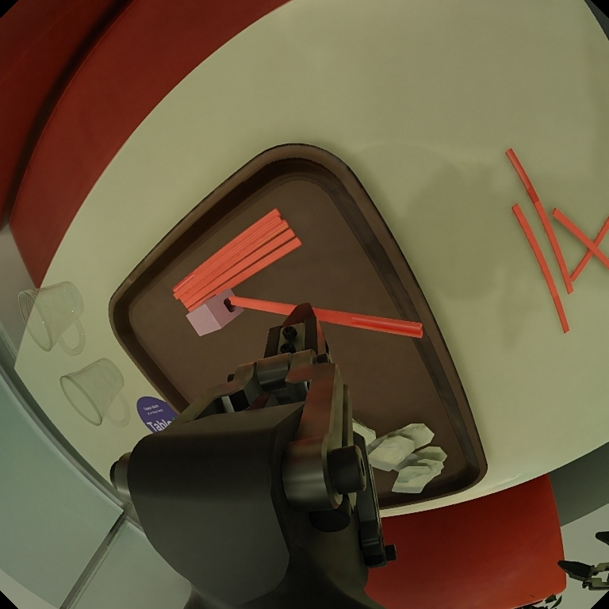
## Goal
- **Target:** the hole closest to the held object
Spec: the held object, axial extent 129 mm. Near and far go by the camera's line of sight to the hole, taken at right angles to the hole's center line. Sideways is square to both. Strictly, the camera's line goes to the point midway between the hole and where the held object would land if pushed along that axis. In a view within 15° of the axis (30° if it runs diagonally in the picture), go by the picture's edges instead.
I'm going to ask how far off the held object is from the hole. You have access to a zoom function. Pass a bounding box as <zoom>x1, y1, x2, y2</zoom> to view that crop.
<zoom>190, 240, 290, 340</zoom>
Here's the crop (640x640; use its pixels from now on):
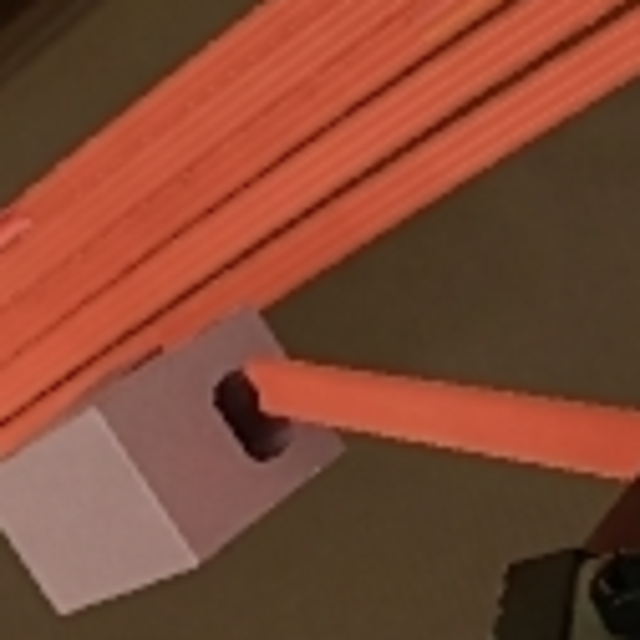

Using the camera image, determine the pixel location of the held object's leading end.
[263, 385]

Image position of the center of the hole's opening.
[253, 414]

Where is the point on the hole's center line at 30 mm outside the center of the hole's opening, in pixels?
[391, 347]

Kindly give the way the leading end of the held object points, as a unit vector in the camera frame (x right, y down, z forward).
[-0.74, -0.10, 0.66]

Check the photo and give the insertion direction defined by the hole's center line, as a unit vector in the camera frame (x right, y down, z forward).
[-0.65, 0.21, 0.73]

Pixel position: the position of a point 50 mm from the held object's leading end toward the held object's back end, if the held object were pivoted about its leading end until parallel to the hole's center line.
[526, 252]

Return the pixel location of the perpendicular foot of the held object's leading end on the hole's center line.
[276, 403]

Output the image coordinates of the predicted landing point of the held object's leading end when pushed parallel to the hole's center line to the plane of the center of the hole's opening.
[240, 396]

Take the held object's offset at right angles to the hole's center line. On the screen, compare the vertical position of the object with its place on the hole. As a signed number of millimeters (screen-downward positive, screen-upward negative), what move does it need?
+2.4 mm

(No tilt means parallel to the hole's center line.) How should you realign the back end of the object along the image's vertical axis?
Tilt it up
